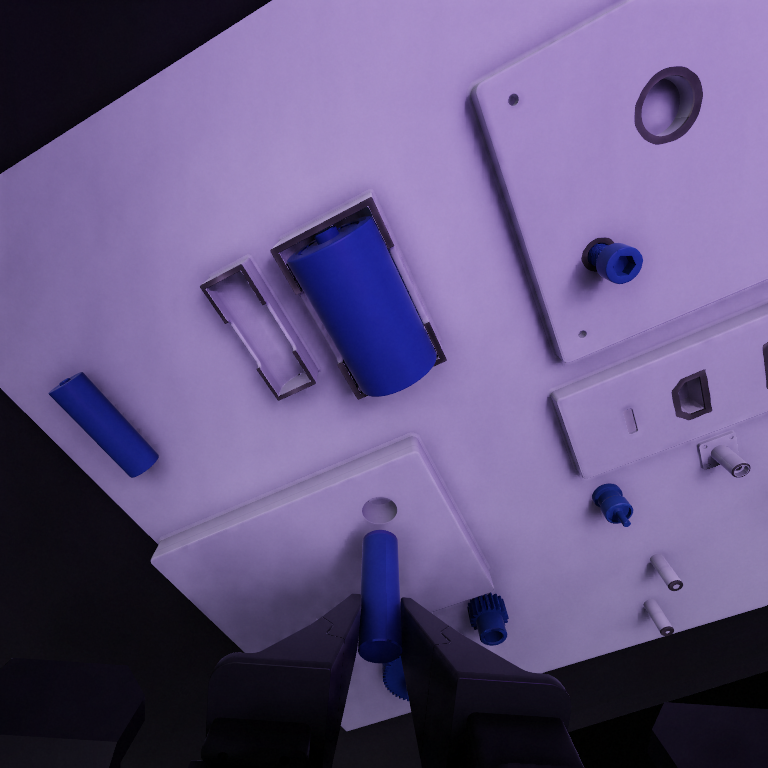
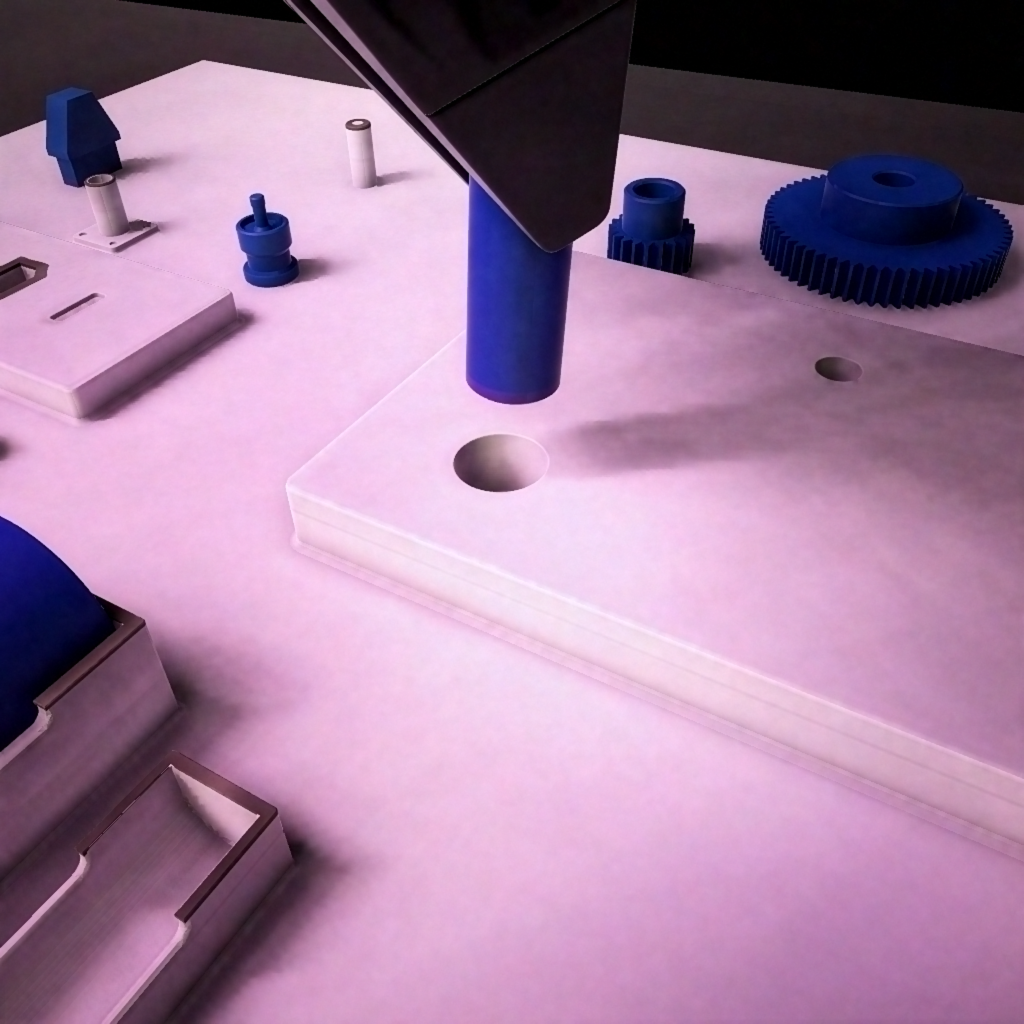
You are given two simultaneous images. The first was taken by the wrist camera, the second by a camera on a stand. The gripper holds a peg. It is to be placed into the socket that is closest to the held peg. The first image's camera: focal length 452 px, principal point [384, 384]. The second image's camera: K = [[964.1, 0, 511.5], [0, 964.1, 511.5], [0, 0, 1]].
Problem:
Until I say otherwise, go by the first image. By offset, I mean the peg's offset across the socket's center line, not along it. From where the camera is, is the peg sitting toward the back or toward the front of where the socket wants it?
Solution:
back

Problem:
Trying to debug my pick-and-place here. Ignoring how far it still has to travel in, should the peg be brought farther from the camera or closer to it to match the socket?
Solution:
Closer

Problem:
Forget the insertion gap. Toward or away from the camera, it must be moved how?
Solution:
Toward the camera

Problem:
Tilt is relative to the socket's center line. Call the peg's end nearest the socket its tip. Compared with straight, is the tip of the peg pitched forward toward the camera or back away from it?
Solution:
The tip is pitched forward toward the camera.

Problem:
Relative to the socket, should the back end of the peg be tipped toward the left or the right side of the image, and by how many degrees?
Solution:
Toward the right side, 2 degrees

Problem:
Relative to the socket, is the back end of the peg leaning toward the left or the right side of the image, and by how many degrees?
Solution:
Toward the left side, 2 degrees
